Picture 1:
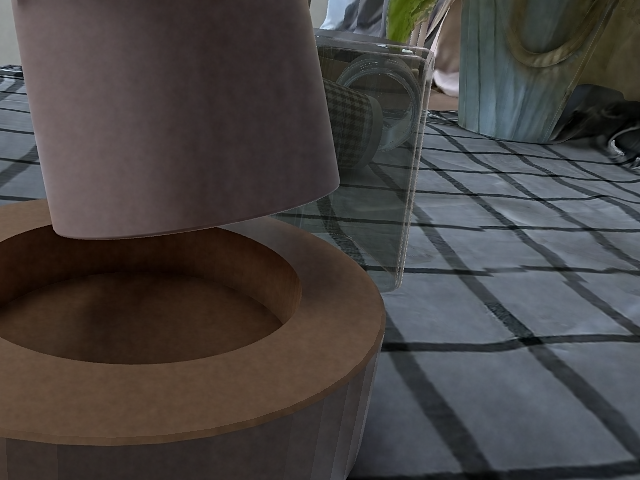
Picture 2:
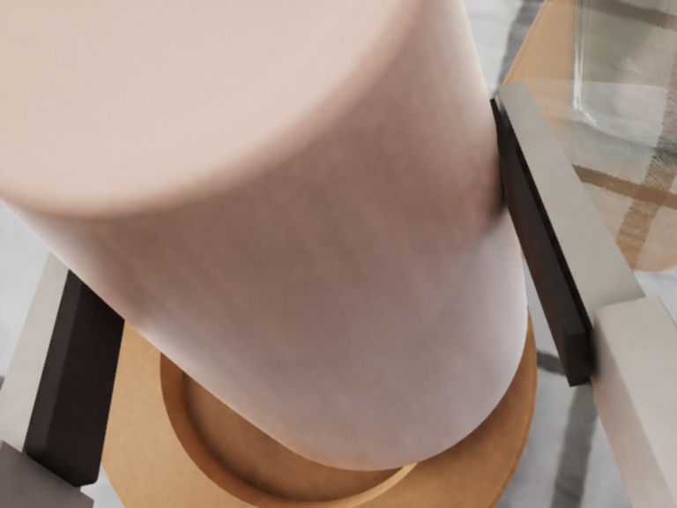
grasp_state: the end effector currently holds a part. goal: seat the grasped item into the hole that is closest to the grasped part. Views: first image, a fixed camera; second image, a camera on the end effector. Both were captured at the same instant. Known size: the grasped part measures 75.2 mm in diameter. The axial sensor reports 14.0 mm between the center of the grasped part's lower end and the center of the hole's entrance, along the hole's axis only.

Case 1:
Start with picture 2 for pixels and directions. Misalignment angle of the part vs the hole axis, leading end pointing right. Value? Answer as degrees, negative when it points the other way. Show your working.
Leading end at (369, 313)
50 mm back along its center line: (313, 219)
If it were straight, that would be at (358, 285)
The difference has a component of 46.5 px left
At about 5.59 px/mm, that's 46.5 / 5.59 = 8.3 mm
Its back end leans asin(8.3 / 50) = 10° that way, so its leading end points right
Answer: 10
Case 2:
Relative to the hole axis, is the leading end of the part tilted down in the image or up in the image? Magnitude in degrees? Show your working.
Leading end at (369, 313)
50 mm back along its center line: (313, 219)
If it were straight, that would be at (358, 285)
The difference has a component of 69.7 px up in the image
At about 5.52 px/mm, that's 69.7 / 5.52 = 12.6 mm
Its back end leans asin(12.6 / 50) = 15° that way, so its leading end points down in the image
Answer: Down, 15°
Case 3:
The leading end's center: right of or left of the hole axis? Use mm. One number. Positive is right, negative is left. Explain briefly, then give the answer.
Leading end at (369, 313), hole at (304, 359)
Gap along the axis ≈ 14.0 mm
Pushed straight in, it lands at (371, 317)
Its miss has a component of 67.4 px right
Scale that way ≈ 3.72 px/mm
Offset = 67.4 / 3.72 = 18.1 mm
Answer: 18.1
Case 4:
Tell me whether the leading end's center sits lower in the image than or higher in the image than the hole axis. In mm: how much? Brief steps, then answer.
Leading end at (369, 313), hole at (304, 359)
Gap along the axis ≈ 14.0 mm
Pushed straight in, it lands at (371, 317)
Its miss has a component of 40.8 px up in the image
Scale that way ≈ 3.76 px/mm
Offset = 40.8 / 3.76 = 10.9 mm
Answer: Higher, 10.9 mm
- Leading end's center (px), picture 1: (202, 203)
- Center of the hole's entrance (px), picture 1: (144, 273)
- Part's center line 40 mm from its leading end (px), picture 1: (174, 49)
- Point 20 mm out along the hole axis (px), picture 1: (147, 197)
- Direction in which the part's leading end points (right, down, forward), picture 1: [0.13, 0.96, 0.24]
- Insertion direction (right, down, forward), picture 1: [-0.14, 0.92, 0.37]
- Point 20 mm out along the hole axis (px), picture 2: (293, 356)
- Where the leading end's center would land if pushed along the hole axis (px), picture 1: (199, 250)
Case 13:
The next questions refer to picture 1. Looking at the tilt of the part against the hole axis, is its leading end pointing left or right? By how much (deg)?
Right, 14°
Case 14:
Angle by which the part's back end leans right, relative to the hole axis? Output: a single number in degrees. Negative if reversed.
-14
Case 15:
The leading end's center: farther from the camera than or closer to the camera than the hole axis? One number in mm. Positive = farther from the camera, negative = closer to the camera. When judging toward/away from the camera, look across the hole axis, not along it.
16.1
